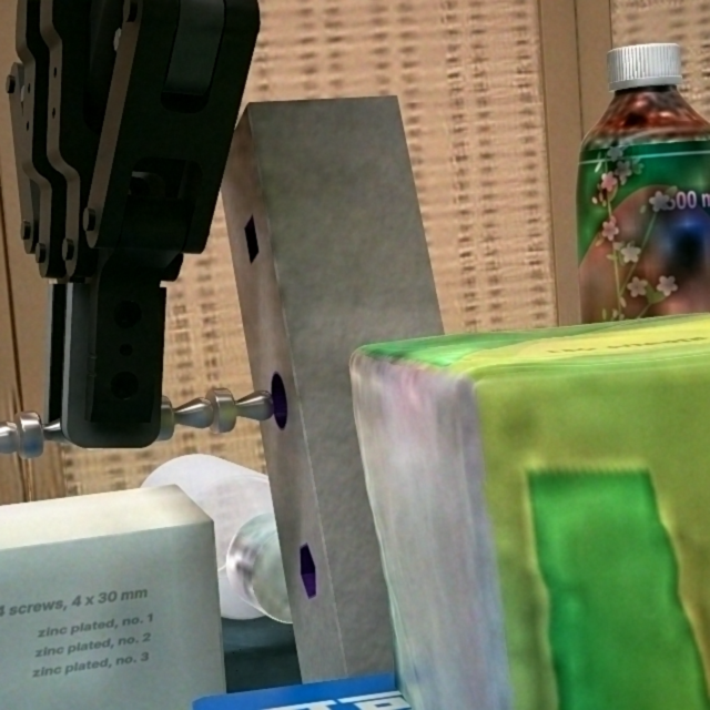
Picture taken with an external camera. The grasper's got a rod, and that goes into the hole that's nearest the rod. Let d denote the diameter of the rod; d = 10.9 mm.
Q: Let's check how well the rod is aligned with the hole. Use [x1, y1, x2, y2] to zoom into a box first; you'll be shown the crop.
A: [150, 310, 320, 480]
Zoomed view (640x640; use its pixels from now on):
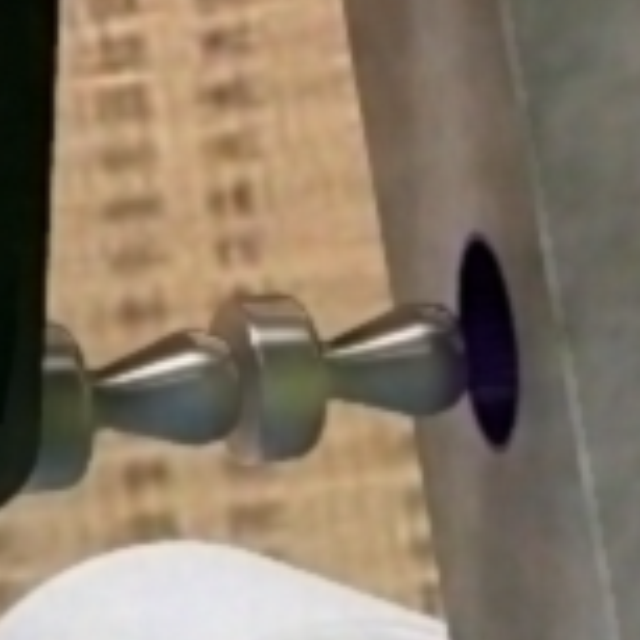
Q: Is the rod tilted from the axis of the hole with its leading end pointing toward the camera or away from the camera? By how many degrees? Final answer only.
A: away, 6°
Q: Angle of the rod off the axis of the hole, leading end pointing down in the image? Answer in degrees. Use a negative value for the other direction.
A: -1
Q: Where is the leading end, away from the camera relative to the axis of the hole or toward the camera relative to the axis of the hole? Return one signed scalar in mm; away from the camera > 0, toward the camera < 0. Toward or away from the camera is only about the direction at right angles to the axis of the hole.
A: -0.3
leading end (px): (455,354)
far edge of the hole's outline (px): (461,345)
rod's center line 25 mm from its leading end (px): (94,399)
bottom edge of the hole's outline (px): (499,446)
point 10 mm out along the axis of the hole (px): (341,359)
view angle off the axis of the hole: 75°
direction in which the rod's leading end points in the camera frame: [0.90, -0.10, 0.41]
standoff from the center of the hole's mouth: 2.3 mm
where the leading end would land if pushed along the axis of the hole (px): (489,351)
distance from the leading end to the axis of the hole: 0.7 mm
